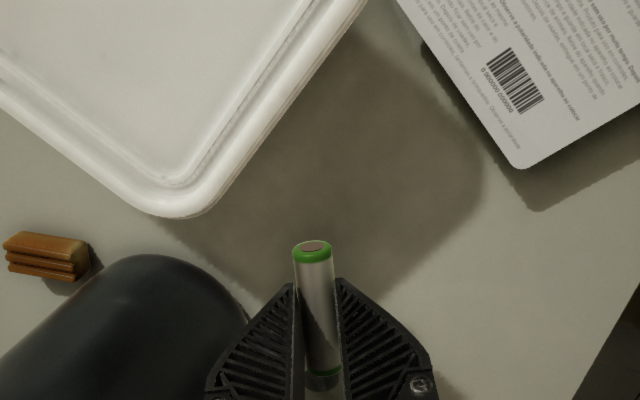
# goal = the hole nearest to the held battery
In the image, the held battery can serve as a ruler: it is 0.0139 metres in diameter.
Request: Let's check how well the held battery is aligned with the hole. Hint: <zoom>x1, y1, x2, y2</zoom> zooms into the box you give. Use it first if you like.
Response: <zoom>230, 200, 430, 400</zoom>
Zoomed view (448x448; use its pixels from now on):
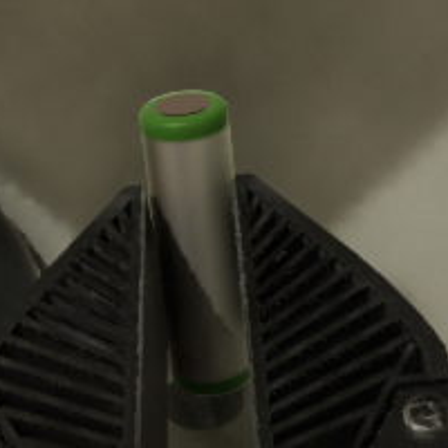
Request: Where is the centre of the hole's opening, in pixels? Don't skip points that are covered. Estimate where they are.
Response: [203, 398]
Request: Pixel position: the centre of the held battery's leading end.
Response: [214, 378]
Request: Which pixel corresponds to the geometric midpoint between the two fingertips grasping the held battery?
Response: [198, 246]
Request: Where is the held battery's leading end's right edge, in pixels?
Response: [253, 373]
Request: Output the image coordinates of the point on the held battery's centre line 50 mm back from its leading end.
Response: [182, 105]
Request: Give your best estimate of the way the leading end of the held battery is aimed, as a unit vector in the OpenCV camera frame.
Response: [0.10, 0.95, 0.28]
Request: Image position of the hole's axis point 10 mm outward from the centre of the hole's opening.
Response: [199, 353]
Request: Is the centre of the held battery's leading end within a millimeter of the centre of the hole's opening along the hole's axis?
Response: no
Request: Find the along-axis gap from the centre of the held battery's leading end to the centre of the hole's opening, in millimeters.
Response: 7.5 mm
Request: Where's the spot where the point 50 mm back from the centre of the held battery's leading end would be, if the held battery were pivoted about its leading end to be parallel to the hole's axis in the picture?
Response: [189, 121]
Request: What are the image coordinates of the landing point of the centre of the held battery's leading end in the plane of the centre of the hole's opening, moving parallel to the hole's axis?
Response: [217, 412]
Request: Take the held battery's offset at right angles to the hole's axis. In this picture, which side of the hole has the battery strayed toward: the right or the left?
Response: It has strayed toward the right.
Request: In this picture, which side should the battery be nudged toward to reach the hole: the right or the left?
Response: It should be nudged toward the left.
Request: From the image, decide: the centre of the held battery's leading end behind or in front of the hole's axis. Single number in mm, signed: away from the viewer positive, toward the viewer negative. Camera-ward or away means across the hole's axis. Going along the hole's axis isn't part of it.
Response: -3.6
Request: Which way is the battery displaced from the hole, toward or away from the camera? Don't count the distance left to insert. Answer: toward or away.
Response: toward
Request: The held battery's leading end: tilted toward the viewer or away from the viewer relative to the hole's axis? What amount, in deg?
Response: toward, 7°
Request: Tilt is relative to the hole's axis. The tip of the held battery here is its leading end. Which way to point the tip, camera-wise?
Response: Away from the camera.
